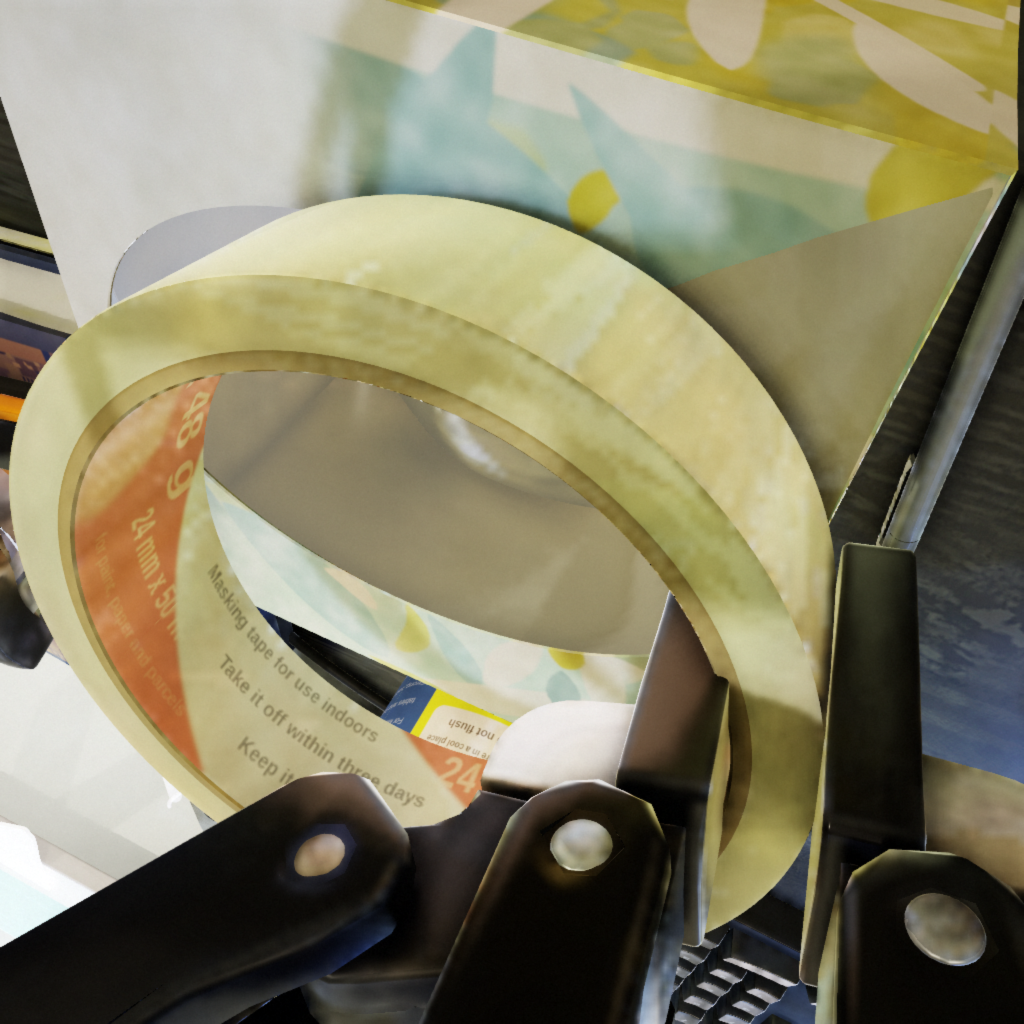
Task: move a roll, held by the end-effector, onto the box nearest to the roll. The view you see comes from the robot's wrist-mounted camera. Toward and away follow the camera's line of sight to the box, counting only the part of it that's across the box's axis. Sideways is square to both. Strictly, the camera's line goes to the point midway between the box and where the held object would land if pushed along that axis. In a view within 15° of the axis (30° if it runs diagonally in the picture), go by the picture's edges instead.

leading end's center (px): (457, 561)
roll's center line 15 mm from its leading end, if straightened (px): (401, 646)
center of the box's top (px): (394, 451)
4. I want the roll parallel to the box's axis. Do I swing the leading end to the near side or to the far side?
near side
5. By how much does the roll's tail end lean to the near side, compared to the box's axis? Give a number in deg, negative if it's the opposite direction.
9.6
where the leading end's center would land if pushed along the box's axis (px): (490, 511)
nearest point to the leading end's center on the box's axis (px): (355, 497)
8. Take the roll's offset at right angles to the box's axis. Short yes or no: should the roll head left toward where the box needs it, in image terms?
Yes
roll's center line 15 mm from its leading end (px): (408, 636)
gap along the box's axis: 10.2 mm
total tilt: 9.6°
